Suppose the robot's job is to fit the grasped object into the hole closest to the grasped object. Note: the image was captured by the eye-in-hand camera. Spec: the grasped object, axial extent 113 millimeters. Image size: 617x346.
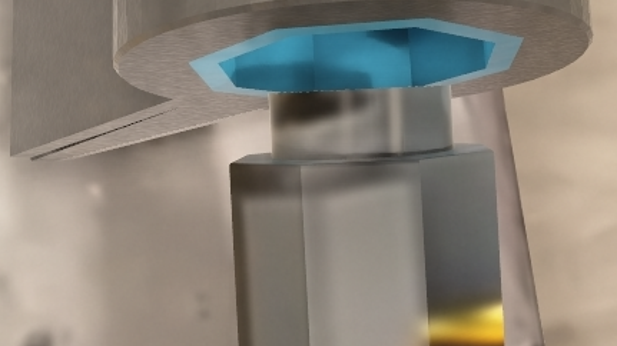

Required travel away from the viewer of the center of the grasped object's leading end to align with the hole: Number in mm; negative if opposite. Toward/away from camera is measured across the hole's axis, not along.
0

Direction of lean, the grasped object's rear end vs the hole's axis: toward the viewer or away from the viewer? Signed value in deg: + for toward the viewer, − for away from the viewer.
-12.9

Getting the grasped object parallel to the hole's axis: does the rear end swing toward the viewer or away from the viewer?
toward
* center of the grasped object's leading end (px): [359, 87]
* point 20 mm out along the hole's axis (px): [369, 235]
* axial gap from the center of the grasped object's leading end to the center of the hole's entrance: 3 mm
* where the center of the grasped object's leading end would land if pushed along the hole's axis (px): [358, 66]
